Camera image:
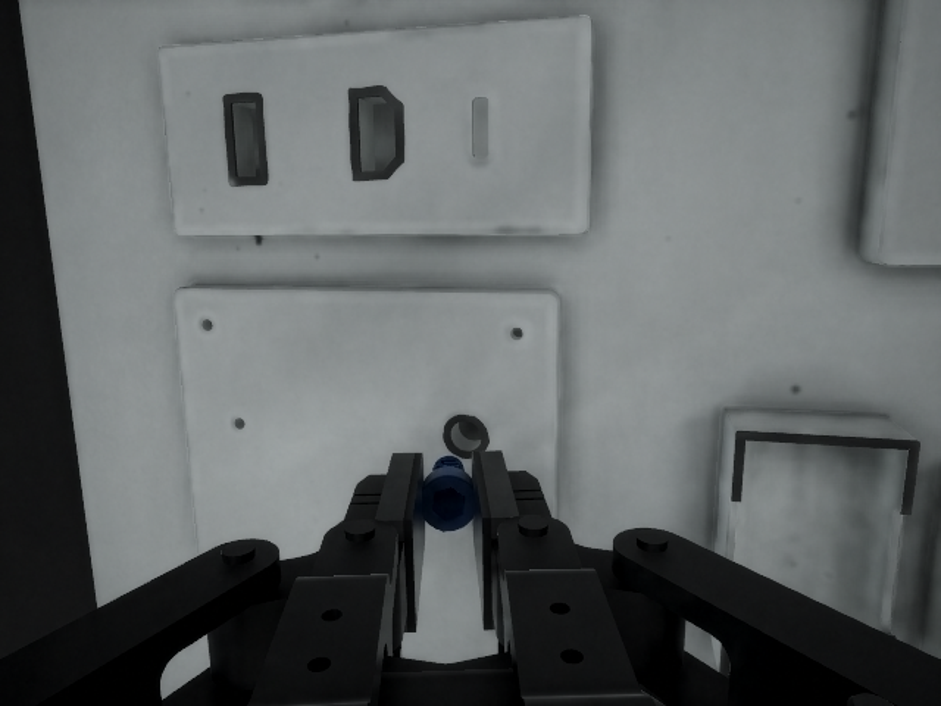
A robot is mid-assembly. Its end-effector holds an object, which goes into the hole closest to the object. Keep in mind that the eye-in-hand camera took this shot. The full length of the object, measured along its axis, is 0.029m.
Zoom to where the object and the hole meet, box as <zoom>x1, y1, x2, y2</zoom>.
<zoom>350, 390, 510, 550</zoom>
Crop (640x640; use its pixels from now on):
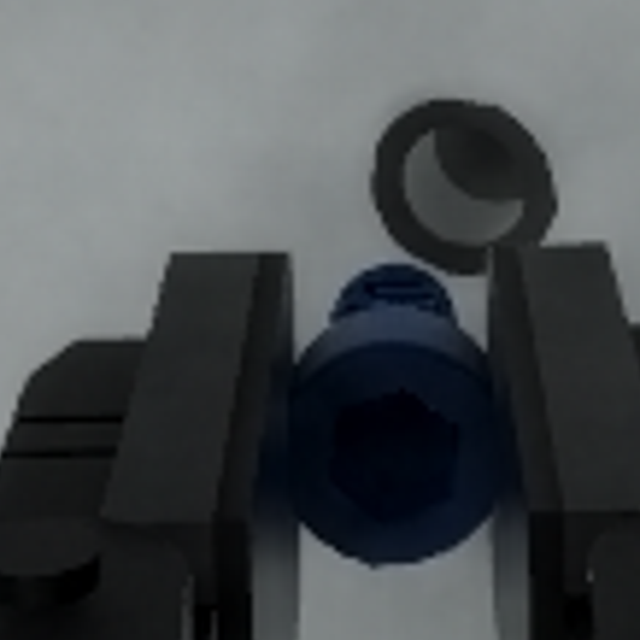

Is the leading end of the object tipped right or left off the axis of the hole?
Left

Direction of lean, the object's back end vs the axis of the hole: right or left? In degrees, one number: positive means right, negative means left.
14

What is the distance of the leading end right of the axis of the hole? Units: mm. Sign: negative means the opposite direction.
-2

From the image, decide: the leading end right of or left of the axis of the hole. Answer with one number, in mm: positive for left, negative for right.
2

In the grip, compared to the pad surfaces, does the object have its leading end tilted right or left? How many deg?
0°

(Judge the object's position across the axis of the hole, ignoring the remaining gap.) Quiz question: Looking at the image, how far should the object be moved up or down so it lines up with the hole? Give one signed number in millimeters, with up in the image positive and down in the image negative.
+6 mm

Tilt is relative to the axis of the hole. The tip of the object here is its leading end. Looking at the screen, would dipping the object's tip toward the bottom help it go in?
No
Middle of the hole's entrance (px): (462, 187)
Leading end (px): (394, 322)
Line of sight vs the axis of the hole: 23°
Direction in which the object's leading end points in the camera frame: [-0.03, -0.09, 1.00]
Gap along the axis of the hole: 11 mm
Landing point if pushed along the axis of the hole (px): (435, 263)
